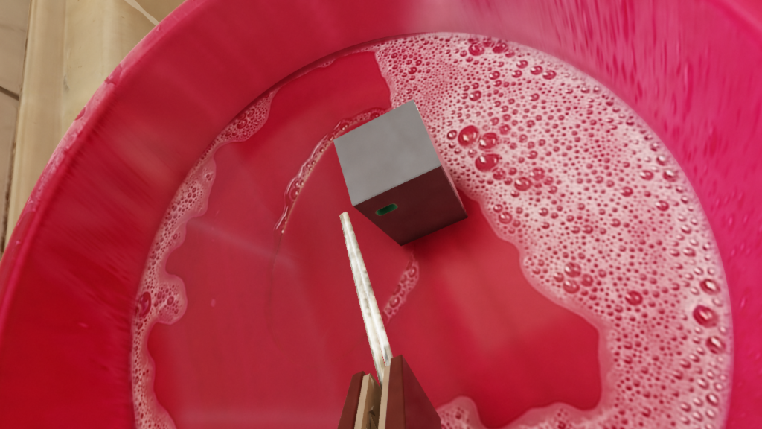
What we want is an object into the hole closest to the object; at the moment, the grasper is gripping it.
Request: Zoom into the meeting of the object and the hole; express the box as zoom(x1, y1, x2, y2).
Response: zoom(200, 130, 410, 340)
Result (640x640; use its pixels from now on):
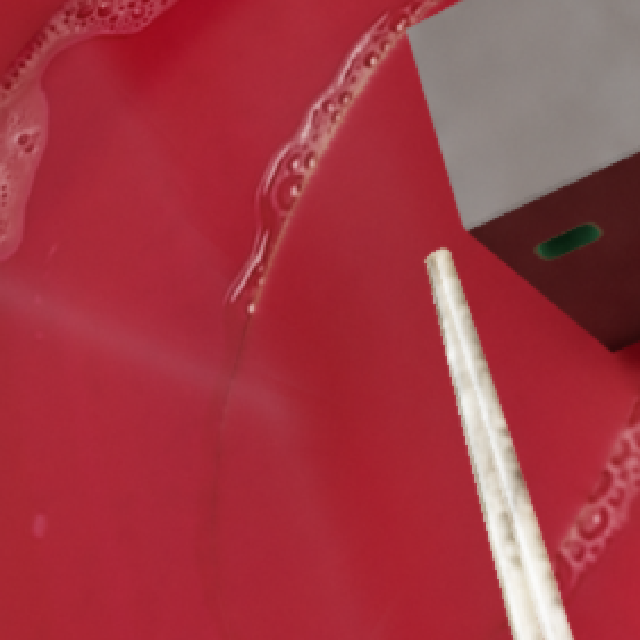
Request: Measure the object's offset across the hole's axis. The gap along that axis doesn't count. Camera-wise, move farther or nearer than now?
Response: Farther
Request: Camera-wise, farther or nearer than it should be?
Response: Nearer
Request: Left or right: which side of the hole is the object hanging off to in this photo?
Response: left
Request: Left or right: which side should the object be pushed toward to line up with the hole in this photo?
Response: right
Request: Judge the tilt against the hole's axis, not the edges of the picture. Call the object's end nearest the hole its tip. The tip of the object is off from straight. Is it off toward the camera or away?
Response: away
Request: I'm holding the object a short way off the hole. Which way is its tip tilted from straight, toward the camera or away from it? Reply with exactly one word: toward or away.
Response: away
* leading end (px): [437, 253]
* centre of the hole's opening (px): [568, 241]
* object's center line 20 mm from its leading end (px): [476, 395]
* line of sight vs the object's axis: 54°
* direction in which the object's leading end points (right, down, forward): [-0.27, -0.78, 0.56]
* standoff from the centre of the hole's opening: 2.8 mm
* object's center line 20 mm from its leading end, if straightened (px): [479, 405]
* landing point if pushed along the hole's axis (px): [431, 233]
